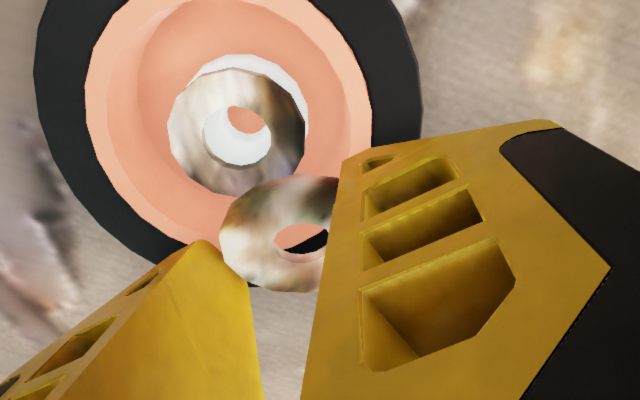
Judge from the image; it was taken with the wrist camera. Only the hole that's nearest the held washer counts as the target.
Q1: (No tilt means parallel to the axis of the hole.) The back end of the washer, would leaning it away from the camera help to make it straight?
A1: No
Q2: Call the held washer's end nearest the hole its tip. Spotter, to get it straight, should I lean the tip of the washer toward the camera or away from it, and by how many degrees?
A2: Away from the camera, 9°
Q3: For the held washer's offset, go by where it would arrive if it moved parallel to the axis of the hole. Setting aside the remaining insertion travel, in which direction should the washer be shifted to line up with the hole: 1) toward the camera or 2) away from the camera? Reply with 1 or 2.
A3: 1
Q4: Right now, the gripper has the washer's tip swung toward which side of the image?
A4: Left
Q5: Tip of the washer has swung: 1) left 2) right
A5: 1
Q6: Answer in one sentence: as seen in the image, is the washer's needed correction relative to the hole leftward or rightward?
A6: Its needed correction is leftward.
